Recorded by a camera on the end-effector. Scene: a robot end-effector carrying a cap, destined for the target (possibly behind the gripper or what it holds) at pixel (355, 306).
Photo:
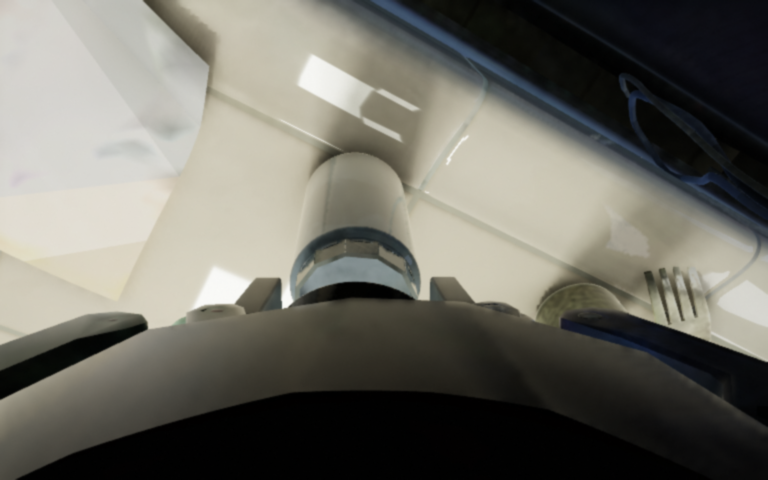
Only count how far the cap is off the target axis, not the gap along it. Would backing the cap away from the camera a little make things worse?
No
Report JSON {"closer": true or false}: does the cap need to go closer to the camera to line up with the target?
{"closer": false}
